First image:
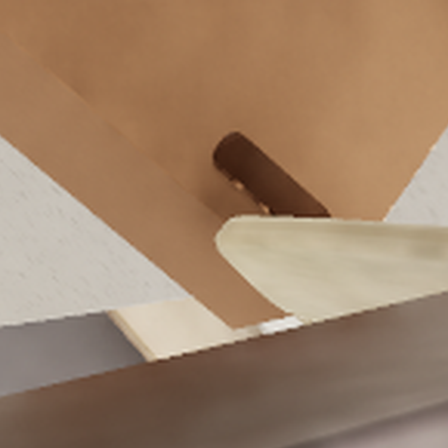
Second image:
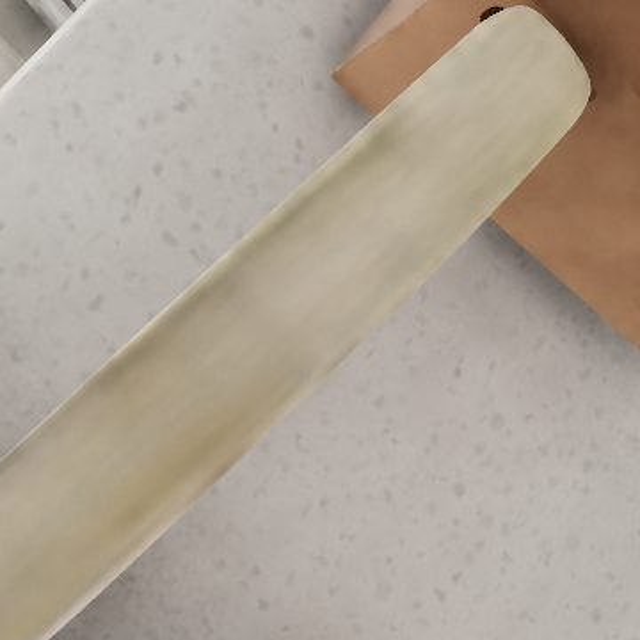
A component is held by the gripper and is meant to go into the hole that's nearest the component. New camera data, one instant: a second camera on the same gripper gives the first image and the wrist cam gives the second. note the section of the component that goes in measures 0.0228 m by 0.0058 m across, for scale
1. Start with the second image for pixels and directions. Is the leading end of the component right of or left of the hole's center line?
Right
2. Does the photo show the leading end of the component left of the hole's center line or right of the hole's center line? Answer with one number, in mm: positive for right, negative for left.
1
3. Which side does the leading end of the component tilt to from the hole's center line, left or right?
Right
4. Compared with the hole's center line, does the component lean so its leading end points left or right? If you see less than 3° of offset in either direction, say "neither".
Right
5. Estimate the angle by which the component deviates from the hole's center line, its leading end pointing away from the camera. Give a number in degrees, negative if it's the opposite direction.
8
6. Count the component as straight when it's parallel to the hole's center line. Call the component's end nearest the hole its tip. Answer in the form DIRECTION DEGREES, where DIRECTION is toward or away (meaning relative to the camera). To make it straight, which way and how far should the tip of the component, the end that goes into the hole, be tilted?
toward 8
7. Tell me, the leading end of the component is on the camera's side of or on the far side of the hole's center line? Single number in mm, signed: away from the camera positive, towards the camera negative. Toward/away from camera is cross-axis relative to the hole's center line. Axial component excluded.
-16
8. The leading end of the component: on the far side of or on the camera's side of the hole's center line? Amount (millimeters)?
Camera's side, 16 mm
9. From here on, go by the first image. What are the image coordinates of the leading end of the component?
[250, 265]
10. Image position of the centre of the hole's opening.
[273, 189]
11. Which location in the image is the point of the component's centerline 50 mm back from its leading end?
[417, 283]
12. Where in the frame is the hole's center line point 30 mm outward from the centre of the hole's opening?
[355, 157]
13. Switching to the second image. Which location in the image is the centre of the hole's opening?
[537, 56]
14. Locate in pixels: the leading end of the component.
[558, 42]
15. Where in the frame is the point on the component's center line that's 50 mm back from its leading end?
[359, 234]
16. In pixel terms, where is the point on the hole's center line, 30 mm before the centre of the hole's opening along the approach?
[440, 182]
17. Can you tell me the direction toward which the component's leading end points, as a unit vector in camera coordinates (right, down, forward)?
[0.72, -0.66, 0.23]
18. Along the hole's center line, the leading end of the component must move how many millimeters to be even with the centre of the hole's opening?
6 mm
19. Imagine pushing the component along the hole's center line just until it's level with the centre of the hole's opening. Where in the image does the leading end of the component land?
[580, 14]
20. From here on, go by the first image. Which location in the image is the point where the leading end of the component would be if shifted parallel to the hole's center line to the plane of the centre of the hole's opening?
[235, 270]
